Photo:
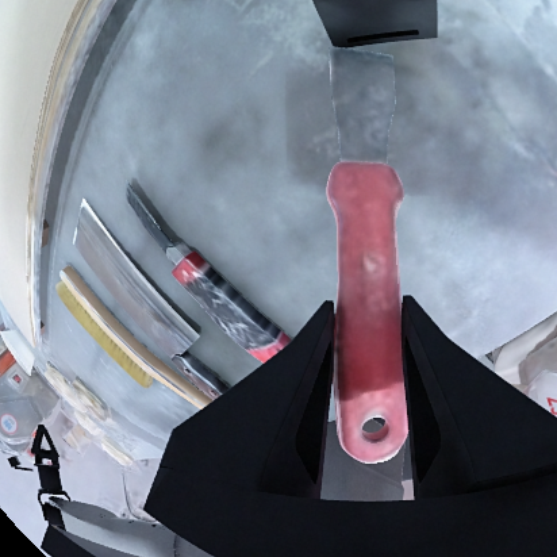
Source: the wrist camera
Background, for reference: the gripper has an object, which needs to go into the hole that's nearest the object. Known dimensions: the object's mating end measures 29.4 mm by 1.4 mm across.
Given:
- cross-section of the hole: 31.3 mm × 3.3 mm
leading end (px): (361, 50)
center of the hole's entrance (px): (382, 35)
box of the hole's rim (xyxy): [347, 30, 418, 42]
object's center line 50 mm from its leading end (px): (365, 154)
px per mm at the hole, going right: 2.3
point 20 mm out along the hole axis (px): (385, 71)
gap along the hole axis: 3 mm
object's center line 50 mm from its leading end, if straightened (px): (364, 152)
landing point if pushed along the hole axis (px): (361, 45)
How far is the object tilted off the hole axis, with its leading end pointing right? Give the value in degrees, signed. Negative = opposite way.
-1
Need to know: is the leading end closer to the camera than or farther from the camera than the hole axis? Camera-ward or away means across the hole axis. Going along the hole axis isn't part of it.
farther
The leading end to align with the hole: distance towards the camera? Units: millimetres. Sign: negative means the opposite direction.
6
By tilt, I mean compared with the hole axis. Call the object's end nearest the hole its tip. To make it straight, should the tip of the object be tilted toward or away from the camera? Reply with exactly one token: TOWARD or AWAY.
AWAY
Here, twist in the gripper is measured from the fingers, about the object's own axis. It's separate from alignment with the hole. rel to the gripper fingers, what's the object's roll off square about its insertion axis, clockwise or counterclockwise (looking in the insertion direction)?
clockwise
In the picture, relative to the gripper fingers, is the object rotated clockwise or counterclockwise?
It's rotated clockwise.
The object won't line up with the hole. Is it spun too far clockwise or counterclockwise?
It's spun 26° too far clockwise.
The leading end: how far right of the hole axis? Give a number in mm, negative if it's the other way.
-9
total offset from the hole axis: 11 mm
